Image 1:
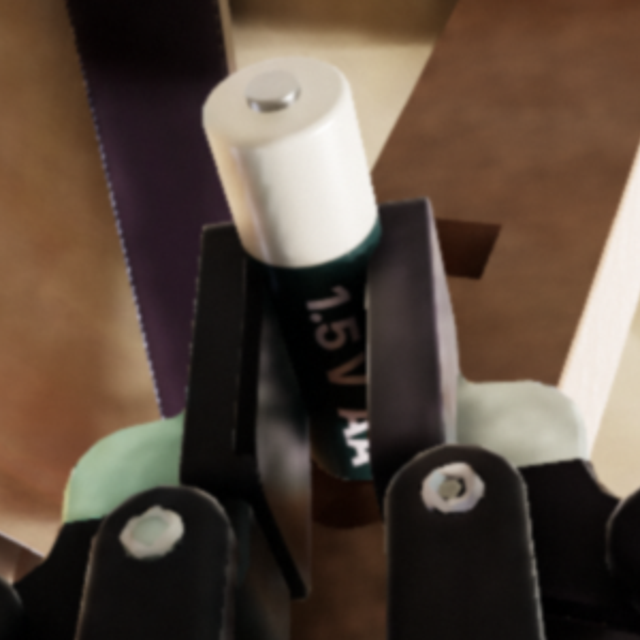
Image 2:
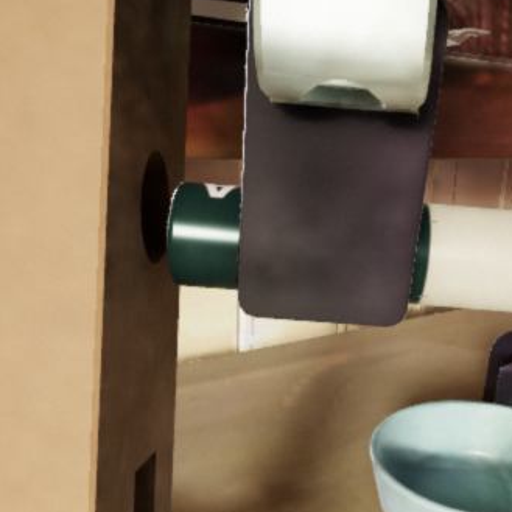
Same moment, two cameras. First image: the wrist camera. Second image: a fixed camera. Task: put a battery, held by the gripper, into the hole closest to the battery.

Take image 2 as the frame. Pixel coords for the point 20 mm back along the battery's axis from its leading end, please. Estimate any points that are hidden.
(319, 245)

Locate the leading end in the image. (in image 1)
(368, 441)

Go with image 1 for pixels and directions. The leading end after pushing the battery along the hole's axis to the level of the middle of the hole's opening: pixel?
(372, 455)

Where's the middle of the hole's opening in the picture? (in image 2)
(156, 208)

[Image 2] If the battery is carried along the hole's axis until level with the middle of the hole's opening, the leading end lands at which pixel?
(153, 232)

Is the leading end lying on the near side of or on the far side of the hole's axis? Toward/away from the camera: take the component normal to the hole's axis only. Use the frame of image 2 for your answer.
Near side

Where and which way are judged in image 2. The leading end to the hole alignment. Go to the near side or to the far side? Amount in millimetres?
2 mm to the far side

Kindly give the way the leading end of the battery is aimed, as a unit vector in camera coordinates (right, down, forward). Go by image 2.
[-0.99, -0.08, -0.06]

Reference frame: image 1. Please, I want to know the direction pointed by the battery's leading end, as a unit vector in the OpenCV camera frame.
[0.15, 0.67, 0.73]

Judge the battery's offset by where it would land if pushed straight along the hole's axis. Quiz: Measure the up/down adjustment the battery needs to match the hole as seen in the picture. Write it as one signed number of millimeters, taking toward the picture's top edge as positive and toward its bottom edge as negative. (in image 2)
+3 mm

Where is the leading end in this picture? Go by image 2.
(173, 233)

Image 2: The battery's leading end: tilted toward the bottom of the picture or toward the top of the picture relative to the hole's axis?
Up

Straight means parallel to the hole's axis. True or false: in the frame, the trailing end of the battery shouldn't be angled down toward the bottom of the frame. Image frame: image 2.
True

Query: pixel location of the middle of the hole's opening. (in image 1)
(354, 475)

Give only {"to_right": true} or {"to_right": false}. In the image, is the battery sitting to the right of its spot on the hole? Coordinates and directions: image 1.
{"to_right": true}

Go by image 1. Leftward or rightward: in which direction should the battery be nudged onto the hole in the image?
Leftward
